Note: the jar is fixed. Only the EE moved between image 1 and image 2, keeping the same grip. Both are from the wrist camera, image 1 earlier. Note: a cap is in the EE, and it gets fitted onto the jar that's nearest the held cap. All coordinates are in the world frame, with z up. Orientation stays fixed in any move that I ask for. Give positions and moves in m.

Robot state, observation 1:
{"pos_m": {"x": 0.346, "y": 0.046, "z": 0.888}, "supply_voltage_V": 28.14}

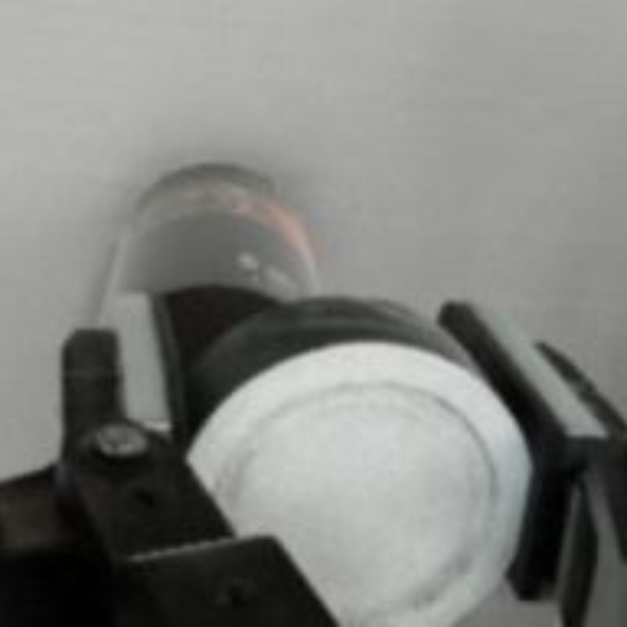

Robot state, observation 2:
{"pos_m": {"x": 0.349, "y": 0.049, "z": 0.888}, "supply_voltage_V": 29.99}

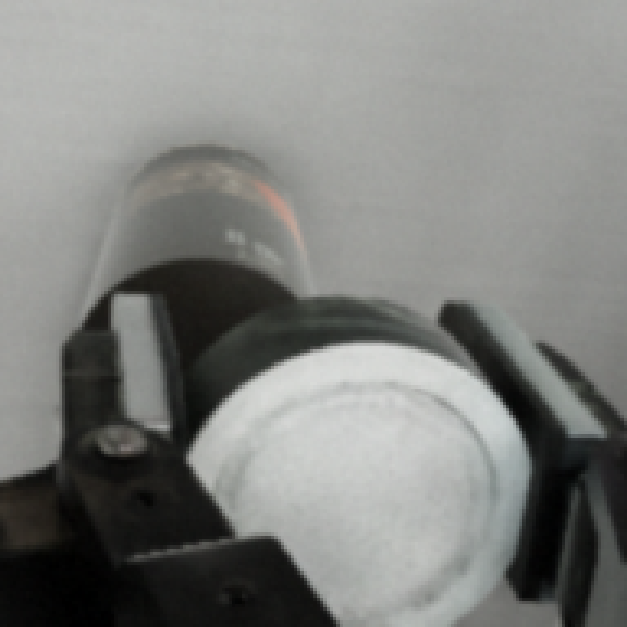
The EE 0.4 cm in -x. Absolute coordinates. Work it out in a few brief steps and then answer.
Now at {"x": 0.349, "y": 0.049, "z": 0.888}
Move by {"x": -0.004, "y": 0.000, "z": 0.000}
x: 0.349 - 0.004 = 0.345
y: 0.049 + 0.000 = 0.049
z: 0.888 + 0.000 = 0.888
Final answer: {"x": 0.345, "y": 0.049, "z": 0.888}
